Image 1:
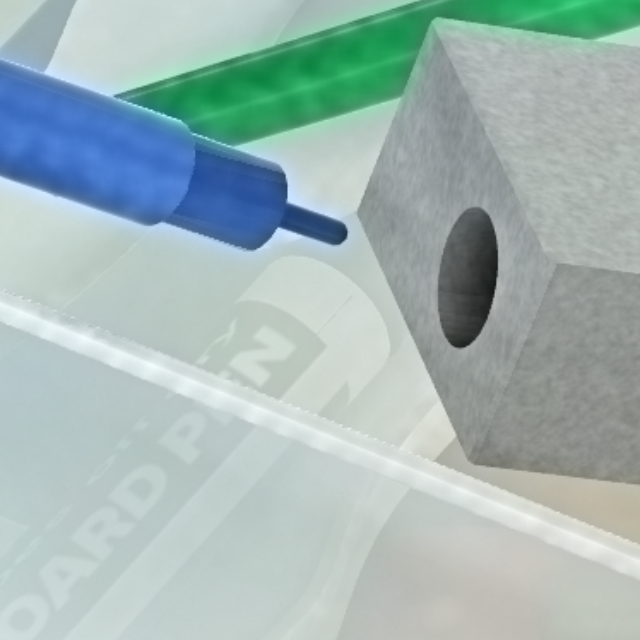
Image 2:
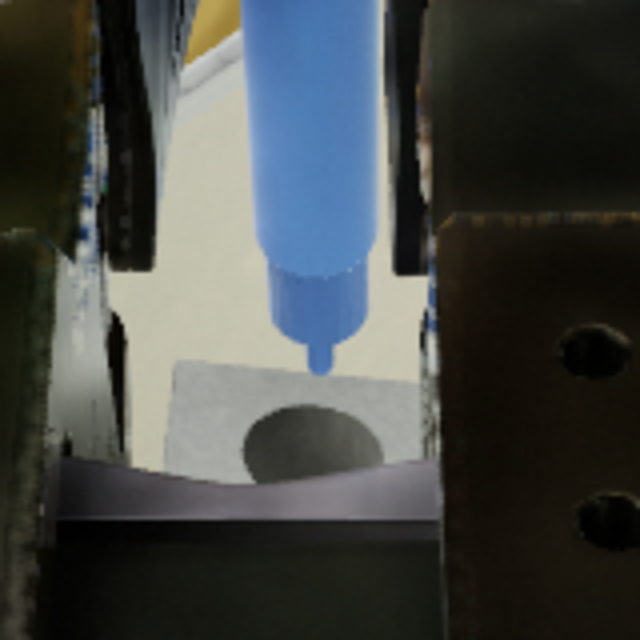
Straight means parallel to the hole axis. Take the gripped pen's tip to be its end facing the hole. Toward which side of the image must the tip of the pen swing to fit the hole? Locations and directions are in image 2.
Left
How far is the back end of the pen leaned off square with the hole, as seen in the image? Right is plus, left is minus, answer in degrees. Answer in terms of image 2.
-5°
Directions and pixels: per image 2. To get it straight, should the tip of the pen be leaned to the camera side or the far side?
Lean it 15° to the camera side.
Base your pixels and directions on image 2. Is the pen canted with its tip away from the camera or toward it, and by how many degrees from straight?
Tip away from the camera, 15°
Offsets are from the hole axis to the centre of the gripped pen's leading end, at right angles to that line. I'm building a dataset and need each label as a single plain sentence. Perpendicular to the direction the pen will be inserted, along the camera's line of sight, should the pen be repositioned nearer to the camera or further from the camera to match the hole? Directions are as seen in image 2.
It should be repositioned further from the camera.
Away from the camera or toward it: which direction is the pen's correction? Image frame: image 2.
Away from the camera.
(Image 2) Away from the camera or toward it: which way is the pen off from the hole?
toward
